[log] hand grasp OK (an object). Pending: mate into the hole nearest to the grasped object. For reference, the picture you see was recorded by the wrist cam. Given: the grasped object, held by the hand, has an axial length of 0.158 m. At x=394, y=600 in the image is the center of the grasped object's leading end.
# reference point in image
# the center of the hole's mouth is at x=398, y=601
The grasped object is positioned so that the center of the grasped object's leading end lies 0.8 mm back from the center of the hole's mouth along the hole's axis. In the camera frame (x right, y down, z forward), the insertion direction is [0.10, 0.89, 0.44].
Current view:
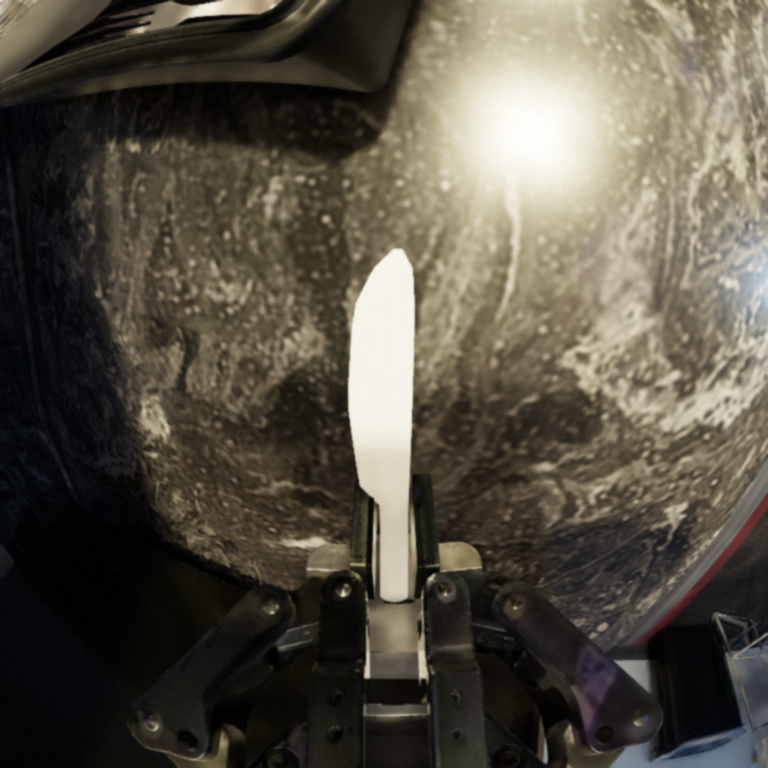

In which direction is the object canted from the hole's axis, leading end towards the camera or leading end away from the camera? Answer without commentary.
away
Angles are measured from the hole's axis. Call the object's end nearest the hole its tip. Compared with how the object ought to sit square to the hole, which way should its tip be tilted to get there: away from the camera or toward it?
Toward it
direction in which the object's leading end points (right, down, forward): [0.04, 0.82, 0.57]
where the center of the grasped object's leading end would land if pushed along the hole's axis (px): x=394, y=601
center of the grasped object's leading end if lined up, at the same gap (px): x=398, y=601
